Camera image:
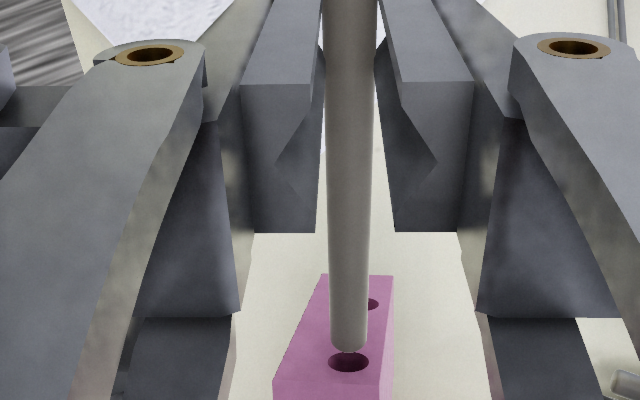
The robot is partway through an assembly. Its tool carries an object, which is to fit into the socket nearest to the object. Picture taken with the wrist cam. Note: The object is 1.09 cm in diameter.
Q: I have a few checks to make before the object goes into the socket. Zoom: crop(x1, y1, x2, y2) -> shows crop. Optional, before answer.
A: crop(260, 180, 480, 400)
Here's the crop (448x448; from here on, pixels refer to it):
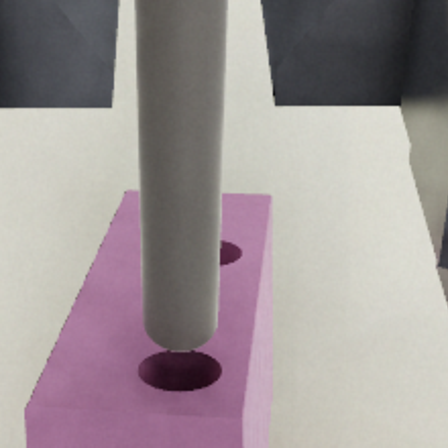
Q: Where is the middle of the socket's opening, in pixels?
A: (179, 370)
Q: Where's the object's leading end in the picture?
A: (180, 327)
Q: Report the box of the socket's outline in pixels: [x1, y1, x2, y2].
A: [137, 349, 222, 391]
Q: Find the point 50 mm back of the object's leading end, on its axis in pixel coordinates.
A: (181, 60)
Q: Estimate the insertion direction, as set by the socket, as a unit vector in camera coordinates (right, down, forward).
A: [0.03, 0.97, 0.23]
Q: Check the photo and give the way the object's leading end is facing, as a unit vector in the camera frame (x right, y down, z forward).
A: [0.03, 0.80, 0.61]
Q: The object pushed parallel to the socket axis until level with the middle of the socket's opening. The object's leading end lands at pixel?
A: (180, 367)
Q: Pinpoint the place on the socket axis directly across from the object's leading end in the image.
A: (178, 329)
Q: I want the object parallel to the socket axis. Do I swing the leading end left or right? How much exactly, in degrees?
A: right, 1°
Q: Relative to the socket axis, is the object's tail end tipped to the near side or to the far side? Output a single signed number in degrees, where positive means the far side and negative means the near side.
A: -24
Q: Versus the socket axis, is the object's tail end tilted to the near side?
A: yes
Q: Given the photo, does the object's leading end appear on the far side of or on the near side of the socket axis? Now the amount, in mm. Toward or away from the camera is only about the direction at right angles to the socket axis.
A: far side, 0.6 mm
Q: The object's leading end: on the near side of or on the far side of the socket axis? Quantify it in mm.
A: far side, 0.6 mm
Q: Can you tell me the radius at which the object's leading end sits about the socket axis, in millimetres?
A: 0.7 mm
